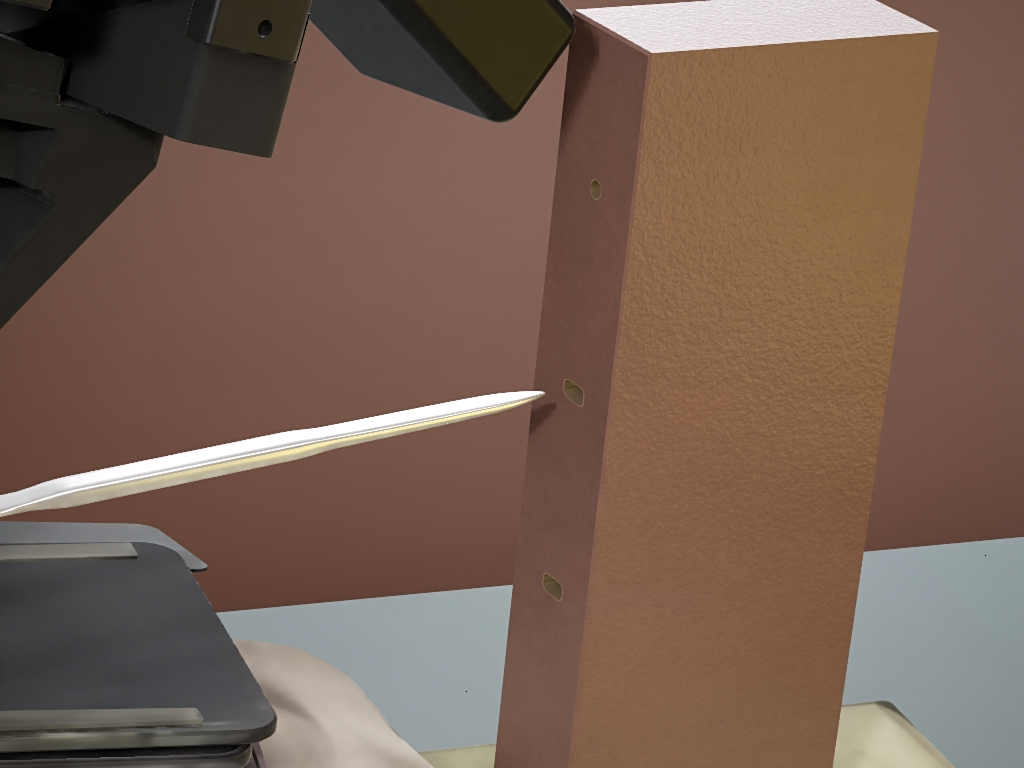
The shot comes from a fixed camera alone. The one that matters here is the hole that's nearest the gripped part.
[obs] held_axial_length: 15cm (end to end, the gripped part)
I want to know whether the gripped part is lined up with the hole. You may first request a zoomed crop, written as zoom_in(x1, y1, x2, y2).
zoom_in(400, 280, 620, 500)
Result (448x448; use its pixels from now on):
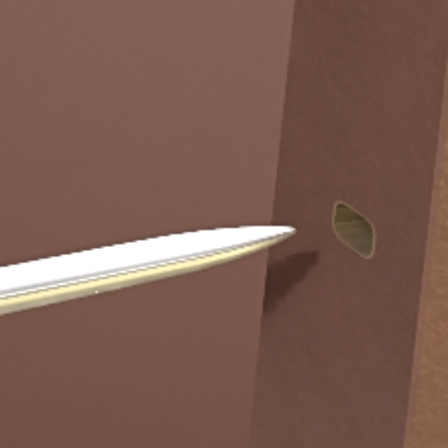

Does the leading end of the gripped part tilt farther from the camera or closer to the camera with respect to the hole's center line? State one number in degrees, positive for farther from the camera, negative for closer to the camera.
7

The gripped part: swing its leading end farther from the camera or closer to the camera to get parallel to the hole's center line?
Closer
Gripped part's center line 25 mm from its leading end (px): [58, 279]
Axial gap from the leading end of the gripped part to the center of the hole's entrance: 7.9 mm
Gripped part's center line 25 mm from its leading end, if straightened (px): [37, 262]

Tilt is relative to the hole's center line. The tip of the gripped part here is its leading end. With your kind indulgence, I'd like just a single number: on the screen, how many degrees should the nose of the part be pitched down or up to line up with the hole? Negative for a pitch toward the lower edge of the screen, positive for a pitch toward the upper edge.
-4°

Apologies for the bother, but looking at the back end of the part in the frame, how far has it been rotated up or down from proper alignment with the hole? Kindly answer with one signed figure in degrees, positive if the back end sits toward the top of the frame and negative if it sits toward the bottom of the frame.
-4°
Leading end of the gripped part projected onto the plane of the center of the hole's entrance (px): [371, 219]
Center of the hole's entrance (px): [353, 229]
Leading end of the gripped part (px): [293, 229]

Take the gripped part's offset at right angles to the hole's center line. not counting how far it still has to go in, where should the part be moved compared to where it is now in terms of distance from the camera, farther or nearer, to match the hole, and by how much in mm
farther, 3.3 mm
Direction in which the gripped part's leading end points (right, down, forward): [0.79, -0.16, 0.59]

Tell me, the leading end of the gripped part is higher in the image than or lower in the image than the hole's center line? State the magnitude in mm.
Higher, 0.6 mm

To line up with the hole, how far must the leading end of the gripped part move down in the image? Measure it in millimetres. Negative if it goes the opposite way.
0.6
